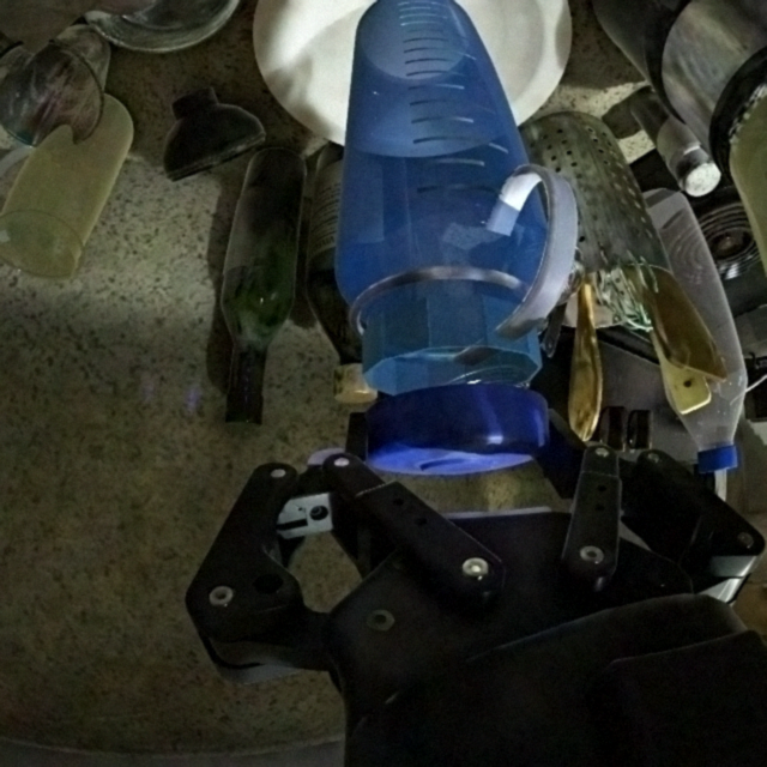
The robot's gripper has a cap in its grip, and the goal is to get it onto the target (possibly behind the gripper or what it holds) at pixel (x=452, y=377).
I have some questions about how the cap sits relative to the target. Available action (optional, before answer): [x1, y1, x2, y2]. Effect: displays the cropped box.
[260, 270, 570, 580]
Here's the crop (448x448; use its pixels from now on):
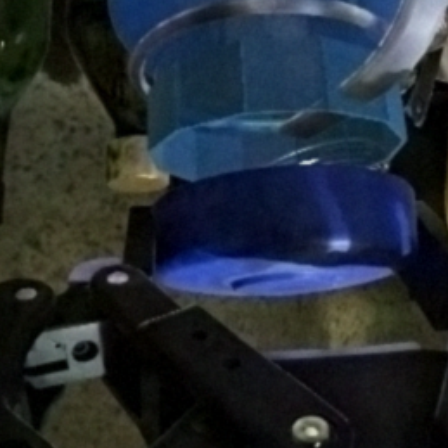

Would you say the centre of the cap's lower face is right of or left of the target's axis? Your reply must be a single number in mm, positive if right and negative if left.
1.0

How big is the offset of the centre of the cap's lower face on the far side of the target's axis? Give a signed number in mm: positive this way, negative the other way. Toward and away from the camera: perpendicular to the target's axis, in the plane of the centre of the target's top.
15.0

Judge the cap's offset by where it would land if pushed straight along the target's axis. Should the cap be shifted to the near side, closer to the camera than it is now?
Yes

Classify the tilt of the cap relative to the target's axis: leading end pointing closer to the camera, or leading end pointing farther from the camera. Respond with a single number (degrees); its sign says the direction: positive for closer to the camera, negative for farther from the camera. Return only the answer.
-5

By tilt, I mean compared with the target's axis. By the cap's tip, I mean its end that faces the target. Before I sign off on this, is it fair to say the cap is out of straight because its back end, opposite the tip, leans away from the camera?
No
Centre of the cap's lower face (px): (283, 206)
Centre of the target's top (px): (277, 155)
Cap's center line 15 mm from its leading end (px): (286, 259)
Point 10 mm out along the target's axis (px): (279, 193)
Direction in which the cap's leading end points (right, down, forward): [0.00, -0.94, 0.35]
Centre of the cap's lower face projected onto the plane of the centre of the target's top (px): (281, 170)
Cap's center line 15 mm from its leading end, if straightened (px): (286, 259)
